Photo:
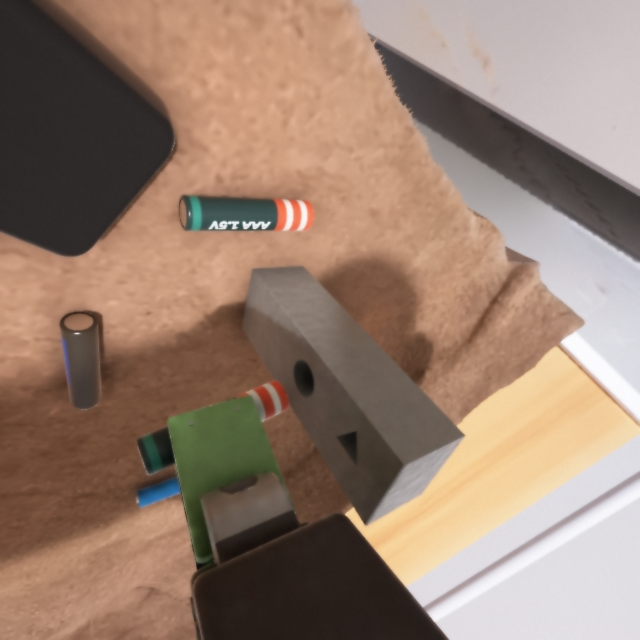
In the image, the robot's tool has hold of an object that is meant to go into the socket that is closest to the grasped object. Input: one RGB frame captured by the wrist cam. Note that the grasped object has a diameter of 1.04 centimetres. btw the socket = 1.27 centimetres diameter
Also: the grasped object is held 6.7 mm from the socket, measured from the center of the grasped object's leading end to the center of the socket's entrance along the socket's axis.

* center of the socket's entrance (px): (303, 378)
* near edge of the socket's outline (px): (313, 375)
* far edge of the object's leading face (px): (278, 394)
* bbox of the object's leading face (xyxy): [276, 379, 292, 408]
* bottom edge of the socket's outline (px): (308, 397)
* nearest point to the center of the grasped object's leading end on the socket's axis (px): (285, 383)
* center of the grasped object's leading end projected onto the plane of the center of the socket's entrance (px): (301, 388)
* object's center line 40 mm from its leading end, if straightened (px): (153, 428)

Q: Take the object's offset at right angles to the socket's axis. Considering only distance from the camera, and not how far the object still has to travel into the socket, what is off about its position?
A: It is too far from the camera

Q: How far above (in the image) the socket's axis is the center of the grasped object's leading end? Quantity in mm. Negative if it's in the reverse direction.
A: -3

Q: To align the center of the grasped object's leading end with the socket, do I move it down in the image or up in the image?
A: up

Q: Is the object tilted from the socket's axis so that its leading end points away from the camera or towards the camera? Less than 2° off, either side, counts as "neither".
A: towards

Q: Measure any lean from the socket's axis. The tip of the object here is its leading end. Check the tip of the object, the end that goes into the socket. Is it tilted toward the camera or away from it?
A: Toward the camera

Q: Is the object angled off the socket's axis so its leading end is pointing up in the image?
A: yes

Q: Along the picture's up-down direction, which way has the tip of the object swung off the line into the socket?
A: Upward
